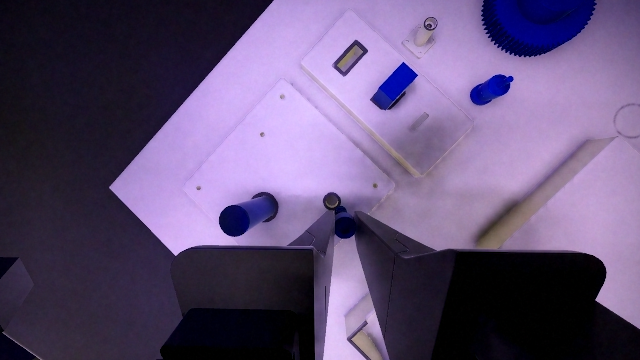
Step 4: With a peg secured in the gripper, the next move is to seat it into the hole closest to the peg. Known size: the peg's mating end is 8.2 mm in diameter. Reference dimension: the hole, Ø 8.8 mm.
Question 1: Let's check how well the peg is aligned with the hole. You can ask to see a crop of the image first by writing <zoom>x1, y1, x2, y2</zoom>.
<zoom>280, 170, 380, 270</zoom>
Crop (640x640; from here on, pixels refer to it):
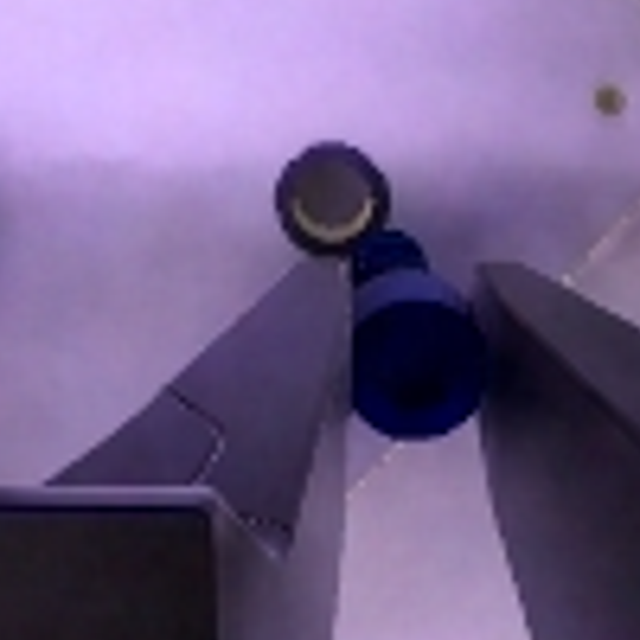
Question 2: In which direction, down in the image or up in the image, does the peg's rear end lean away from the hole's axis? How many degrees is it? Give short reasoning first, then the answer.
Leading end at (387, 264)
20 mm back along its center line: (405, 334)
If it were straight, that would be at (397, 304)
The difference has a component of 29.9 px down in the image
At about 10.89 px/mm, that's 29.9 / 10.89 = 2.7 mm
Its rear end leans asin(2.7 / 20) = 8° that way, so its leading end points up in the image
Answer: down, 8°
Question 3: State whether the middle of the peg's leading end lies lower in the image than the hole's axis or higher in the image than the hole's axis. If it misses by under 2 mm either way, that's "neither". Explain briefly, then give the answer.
Leading end at (387, 264), hole at (332, 201)
Gap along the axis ≈ 1.4 mm
Pushed straight in, it lands at (386, 262)
Its miss has a component of 60.0 px down in the image
Scale that way ≈ 9.11 px/mm
Offset = 60.0 / 9.11 = 6.6 mm
Answer: lower
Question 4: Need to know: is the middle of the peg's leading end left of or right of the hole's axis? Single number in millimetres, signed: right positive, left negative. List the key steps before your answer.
Leading end at (387, 264), hole at (332, 201)
Gap along the axis ≈ 1.4 mm
Pushed straight in, it lands at (386, 262)
Its miss has a component of 54.5 px right
Scale that way ≈ 9.17 px/mm
Offset = 54.5 / 9.17 = 5.9 mm
Answer: +5.9
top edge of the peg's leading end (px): (387, 227)
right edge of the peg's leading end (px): (425, 264)
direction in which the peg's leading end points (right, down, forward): [0.02, -0.15, 0.99]
